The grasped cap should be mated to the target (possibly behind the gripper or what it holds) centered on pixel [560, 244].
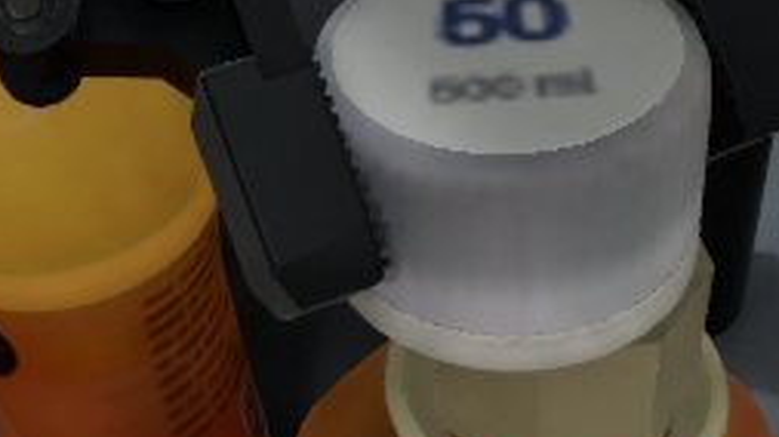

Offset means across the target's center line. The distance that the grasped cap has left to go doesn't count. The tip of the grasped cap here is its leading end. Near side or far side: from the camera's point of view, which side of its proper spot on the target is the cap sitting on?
Near side

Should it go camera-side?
No.
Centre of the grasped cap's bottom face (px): [508, 229]
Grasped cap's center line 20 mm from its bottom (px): [504, 47]
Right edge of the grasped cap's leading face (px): [697, 236]
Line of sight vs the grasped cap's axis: 46°
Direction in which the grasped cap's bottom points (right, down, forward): [0.10, 0.81, 0.58]
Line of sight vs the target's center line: 44°
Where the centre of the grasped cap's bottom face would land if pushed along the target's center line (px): [508, 251]
